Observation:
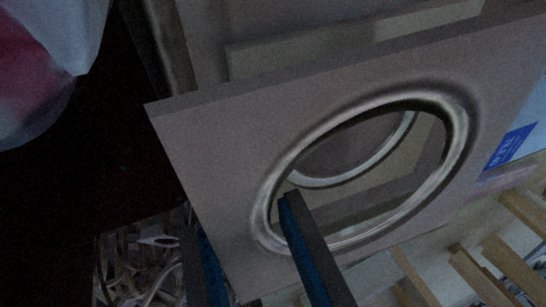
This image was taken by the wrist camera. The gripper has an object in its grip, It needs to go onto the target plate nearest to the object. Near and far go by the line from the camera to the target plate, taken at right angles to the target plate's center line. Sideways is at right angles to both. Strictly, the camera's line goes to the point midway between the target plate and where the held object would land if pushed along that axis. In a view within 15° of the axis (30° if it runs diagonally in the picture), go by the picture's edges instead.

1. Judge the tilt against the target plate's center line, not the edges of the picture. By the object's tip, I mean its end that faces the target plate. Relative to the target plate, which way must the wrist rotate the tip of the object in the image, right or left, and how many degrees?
Left, 2 degrees

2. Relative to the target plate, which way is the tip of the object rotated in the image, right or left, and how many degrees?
Right, 2 degrees

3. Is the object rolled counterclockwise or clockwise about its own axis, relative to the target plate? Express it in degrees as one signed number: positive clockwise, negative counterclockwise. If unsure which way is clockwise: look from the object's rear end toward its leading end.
-3

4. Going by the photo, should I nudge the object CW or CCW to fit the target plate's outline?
Nudge it 3° CW.

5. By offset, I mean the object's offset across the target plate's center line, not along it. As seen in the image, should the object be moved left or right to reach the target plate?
Right

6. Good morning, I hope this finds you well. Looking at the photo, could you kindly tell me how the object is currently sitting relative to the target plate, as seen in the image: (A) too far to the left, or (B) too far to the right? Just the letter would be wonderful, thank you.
A

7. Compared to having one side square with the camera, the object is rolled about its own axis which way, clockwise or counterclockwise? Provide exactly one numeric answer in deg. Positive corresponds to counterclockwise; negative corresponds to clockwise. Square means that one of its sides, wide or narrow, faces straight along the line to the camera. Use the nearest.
-26

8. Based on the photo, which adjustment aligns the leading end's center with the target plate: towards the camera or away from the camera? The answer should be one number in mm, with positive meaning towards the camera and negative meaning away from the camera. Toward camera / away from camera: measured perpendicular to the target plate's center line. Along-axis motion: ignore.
-28.7

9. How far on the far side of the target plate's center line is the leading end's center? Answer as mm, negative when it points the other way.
-28.7

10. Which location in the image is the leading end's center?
(358, 186)

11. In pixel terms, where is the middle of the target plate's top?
(351, 132)

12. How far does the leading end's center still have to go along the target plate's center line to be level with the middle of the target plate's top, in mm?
44.7 mm

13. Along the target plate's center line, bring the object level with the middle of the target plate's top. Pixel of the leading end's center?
(309, 122)
